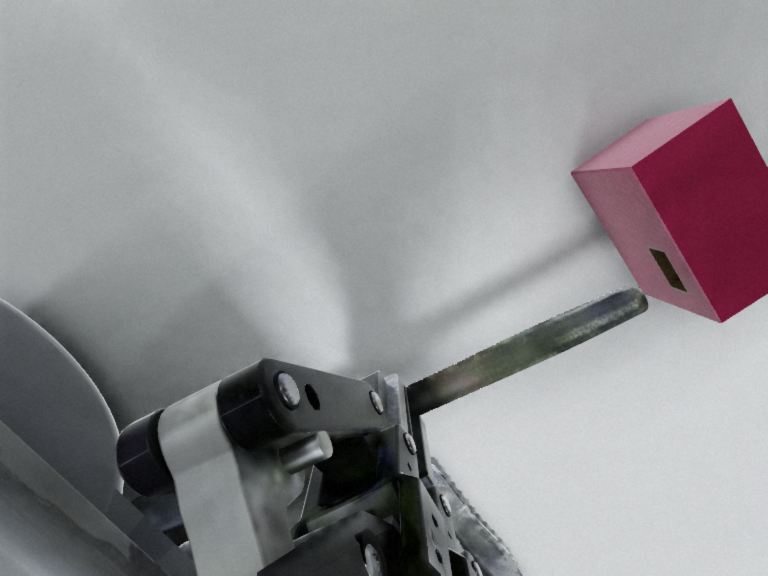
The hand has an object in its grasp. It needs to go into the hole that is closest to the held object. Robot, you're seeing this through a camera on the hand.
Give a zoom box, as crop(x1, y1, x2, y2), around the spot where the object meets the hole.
crop(520, 200, 720, 400)
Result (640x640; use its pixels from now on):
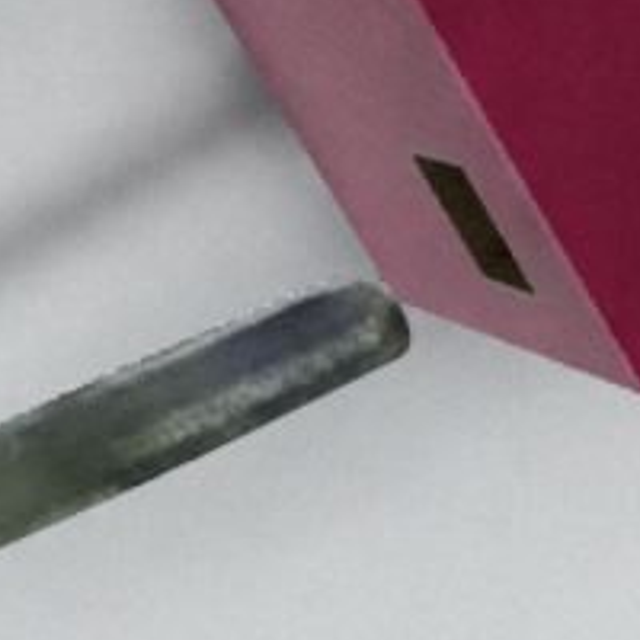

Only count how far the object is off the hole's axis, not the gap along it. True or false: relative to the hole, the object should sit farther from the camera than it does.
False

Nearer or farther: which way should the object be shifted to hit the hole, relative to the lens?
Nearer

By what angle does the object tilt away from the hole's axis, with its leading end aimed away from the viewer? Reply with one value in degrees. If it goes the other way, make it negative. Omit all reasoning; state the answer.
0

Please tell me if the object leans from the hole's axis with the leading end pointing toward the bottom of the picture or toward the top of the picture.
down

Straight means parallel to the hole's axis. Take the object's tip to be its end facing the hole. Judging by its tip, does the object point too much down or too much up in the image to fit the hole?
down

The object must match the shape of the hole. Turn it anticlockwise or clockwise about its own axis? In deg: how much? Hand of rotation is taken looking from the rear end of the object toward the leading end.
26° clockwise
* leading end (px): [393, 305]
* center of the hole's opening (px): [472, 223]
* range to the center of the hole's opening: 18.0 cm
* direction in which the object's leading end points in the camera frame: [0.89, -0.44, -0.14]
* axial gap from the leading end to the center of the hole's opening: 9.6 mm
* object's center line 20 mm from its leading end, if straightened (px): [224, 415]
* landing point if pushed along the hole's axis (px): [475, 250]
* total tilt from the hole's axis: 9°
